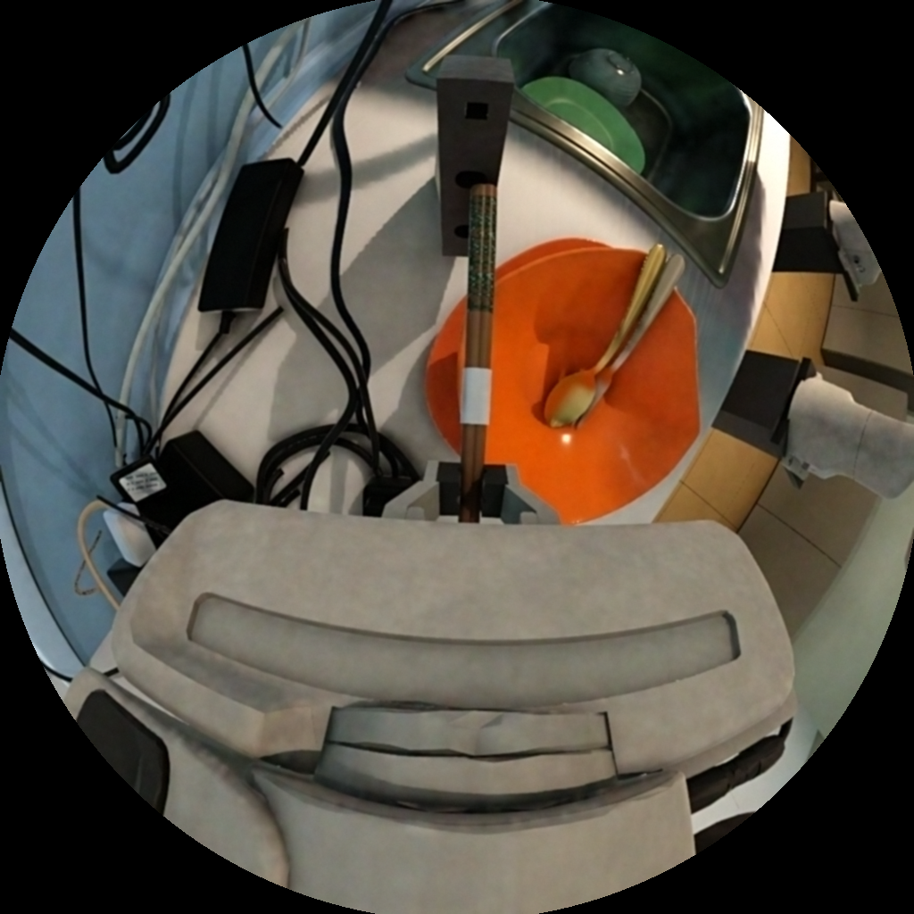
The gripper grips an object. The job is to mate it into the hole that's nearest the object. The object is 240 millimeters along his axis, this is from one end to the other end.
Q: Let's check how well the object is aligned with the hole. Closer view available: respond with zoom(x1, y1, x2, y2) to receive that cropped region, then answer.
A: zoom(420, 120, 540, 240)
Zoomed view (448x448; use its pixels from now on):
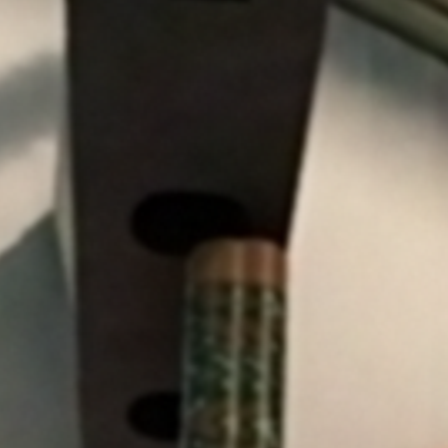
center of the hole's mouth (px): (191, 225)
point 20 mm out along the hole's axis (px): (186, 311)
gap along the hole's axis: 5.4 mm
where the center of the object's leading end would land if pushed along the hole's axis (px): (239, 236)
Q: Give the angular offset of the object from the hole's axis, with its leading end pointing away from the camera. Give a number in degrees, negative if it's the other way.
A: -8
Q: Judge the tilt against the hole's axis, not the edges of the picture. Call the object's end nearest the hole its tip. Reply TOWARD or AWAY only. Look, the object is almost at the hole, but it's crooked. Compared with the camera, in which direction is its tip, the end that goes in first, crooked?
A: TOWARD
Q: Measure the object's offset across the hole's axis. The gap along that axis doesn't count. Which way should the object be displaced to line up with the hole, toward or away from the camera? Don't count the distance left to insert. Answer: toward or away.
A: toward
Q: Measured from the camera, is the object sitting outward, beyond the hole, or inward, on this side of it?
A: Outward
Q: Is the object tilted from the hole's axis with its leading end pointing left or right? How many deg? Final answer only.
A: 0 deg
